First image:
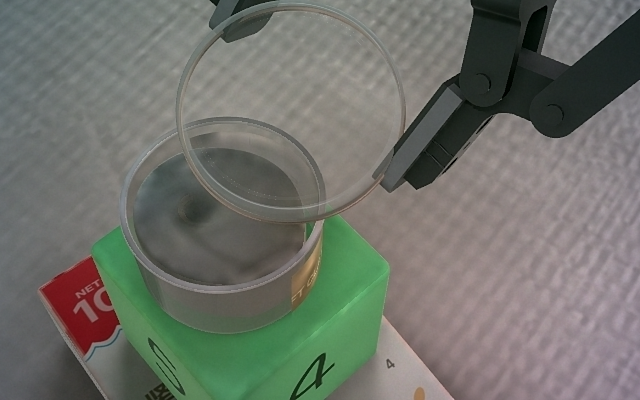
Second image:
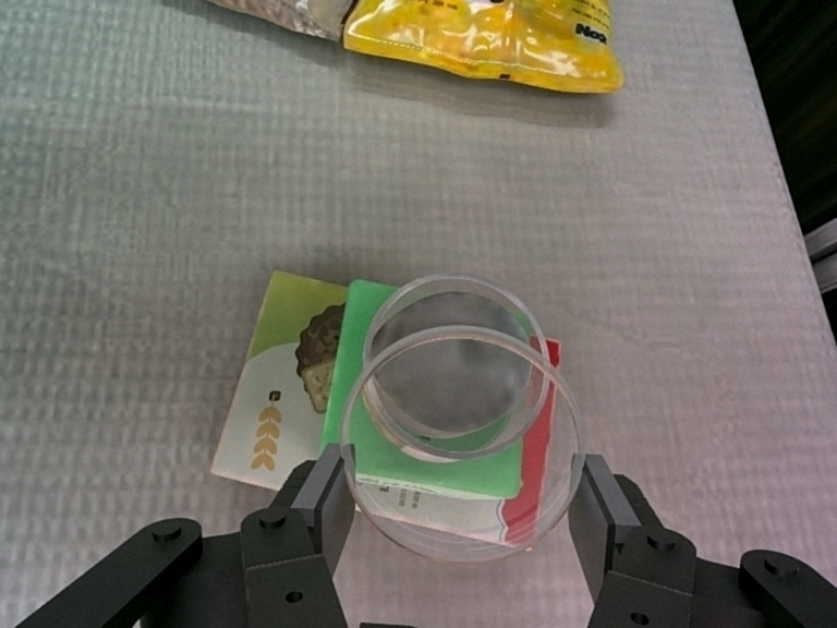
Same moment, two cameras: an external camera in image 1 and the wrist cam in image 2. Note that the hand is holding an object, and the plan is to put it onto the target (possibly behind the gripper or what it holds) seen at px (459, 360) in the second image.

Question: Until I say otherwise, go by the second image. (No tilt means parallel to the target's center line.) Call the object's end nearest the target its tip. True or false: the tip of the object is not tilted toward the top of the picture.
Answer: True
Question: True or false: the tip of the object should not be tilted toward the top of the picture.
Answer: False
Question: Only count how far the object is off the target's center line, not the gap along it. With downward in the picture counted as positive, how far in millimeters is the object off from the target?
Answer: +25 mm
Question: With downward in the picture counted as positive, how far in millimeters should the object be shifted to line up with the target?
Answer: -25 mm
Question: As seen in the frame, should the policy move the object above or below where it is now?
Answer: Above
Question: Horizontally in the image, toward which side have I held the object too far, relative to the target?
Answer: The left.
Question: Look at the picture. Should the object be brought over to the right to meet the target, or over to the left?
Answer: right
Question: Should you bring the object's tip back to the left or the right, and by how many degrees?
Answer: The left, 10°
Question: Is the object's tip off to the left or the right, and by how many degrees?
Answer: The right, 10°
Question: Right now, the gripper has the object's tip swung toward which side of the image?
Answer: Right
